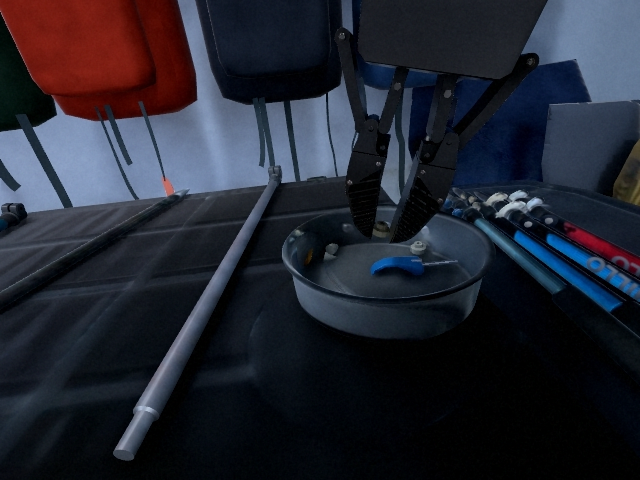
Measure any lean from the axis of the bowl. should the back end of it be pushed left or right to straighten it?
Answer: left

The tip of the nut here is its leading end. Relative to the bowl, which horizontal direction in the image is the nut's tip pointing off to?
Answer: Left

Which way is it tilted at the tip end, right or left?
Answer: left
